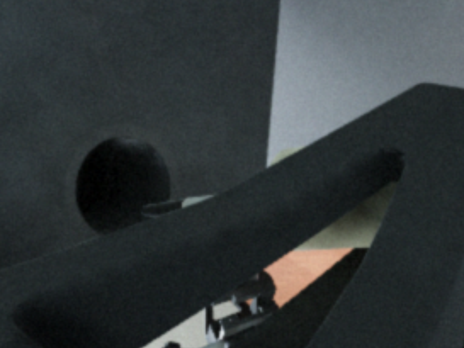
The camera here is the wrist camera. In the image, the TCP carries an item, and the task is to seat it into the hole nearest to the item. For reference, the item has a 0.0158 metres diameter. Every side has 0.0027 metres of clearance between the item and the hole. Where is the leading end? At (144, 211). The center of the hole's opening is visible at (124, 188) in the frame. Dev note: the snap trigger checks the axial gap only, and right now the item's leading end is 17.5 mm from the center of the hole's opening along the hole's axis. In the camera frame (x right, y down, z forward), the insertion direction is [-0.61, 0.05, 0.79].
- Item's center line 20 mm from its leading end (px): (235, 204)
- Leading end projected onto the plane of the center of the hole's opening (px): (105, 201)
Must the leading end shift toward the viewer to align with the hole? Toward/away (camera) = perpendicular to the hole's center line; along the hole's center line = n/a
No
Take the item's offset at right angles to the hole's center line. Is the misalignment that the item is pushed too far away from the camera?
No
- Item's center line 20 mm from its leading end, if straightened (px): (201, 225)
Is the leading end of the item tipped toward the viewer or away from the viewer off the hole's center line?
Toward
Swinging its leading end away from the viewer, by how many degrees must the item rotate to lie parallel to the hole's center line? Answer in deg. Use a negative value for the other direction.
+19.1
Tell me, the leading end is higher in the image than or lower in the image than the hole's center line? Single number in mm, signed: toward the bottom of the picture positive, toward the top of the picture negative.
+3.3
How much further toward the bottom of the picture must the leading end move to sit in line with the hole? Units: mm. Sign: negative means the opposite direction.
-3.3
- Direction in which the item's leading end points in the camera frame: [-0.85, 0.17, 0.50]
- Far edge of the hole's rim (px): (169, 199)
